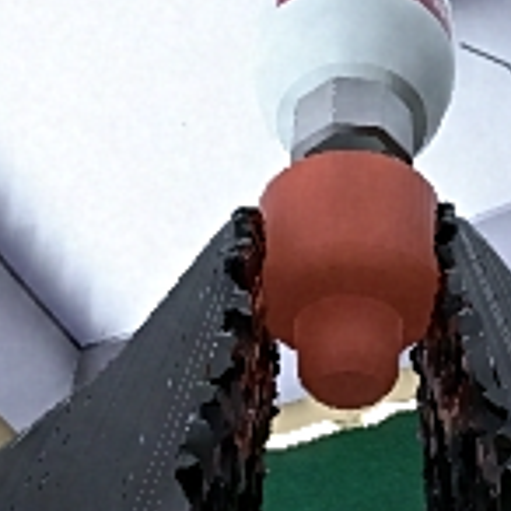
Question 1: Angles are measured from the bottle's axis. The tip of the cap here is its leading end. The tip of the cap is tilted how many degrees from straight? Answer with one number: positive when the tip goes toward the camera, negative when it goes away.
+5.7°
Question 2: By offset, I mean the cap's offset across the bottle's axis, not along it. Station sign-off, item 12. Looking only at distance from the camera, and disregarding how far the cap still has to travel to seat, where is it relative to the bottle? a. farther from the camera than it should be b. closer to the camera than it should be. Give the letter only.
b
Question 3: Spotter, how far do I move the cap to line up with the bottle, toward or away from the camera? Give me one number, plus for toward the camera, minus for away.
-2 mm
